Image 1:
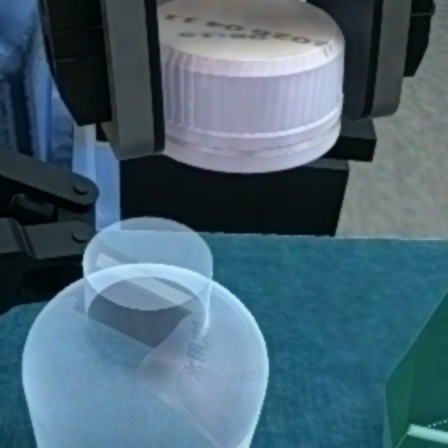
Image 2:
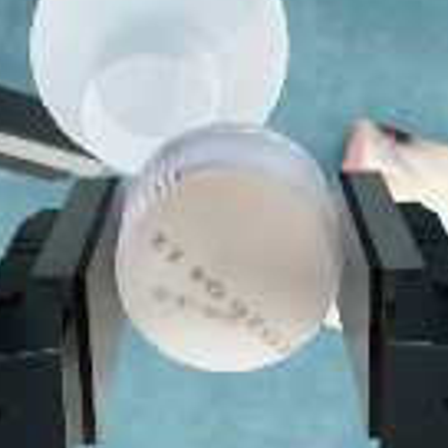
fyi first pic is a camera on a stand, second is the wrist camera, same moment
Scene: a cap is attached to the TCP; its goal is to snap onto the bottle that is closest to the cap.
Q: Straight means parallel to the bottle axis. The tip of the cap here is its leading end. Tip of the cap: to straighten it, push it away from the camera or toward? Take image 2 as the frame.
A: Toward

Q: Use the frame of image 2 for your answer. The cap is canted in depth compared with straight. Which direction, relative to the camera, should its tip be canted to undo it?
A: Toward the camera

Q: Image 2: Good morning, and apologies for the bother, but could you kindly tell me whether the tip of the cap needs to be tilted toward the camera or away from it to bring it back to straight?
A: Toward

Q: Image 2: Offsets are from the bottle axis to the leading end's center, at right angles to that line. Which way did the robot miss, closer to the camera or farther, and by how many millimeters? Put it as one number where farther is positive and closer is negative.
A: +3.0 mm

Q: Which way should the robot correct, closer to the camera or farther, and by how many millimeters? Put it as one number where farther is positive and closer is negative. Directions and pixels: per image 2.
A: -3.0 mm

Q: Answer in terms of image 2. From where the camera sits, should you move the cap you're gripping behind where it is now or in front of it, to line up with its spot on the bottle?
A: In front

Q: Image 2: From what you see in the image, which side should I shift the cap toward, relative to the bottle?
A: The left

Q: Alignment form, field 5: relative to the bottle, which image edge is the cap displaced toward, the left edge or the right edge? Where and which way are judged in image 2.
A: Right edge

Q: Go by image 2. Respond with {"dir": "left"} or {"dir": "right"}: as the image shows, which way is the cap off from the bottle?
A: {"dir": "right"}
